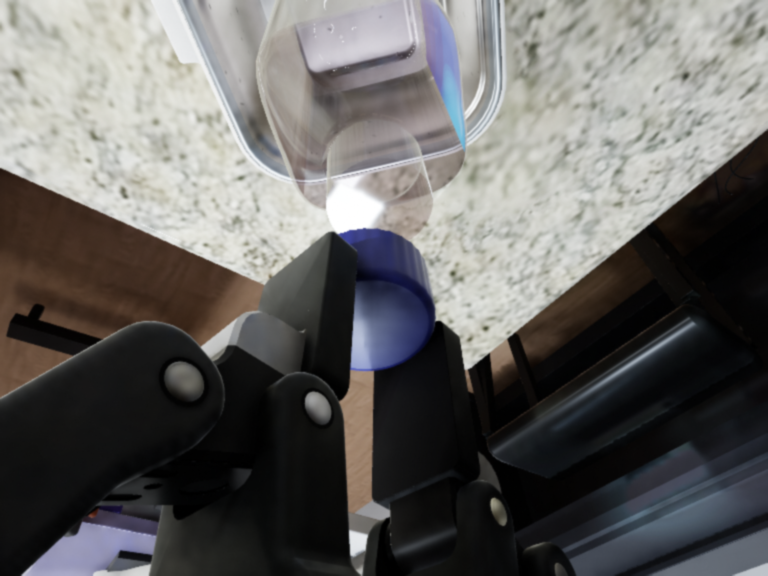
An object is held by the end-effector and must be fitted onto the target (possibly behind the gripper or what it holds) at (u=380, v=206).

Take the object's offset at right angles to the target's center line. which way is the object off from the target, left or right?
left

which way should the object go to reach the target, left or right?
right

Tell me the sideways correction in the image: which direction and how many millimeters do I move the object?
Right, 5.3 mm

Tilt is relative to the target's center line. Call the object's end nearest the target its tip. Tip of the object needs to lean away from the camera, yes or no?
No

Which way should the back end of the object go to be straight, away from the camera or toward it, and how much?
Away from the camera, 5 degrees.

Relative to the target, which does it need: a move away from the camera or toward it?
toward

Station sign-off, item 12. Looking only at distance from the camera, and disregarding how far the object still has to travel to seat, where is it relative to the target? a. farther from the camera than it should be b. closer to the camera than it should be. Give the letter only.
a
